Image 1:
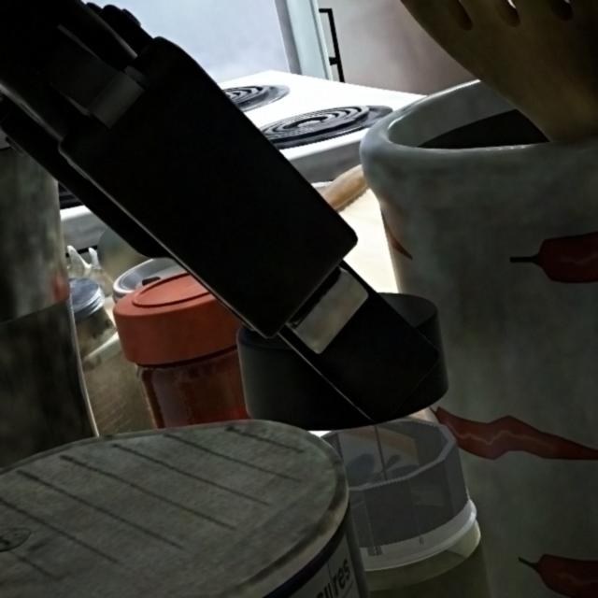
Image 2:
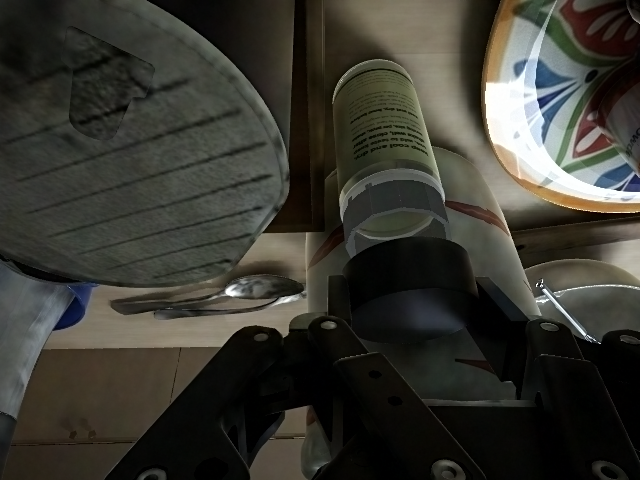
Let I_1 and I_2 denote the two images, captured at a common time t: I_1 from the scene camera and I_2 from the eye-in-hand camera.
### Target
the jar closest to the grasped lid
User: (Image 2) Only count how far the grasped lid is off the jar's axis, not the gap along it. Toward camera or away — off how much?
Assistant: 2.5 mm toward the camera.

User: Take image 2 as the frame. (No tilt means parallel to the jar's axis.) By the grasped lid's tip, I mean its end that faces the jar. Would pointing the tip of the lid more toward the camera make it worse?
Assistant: Yes

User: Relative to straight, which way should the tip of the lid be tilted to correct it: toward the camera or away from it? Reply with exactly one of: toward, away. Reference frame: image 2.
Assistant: away
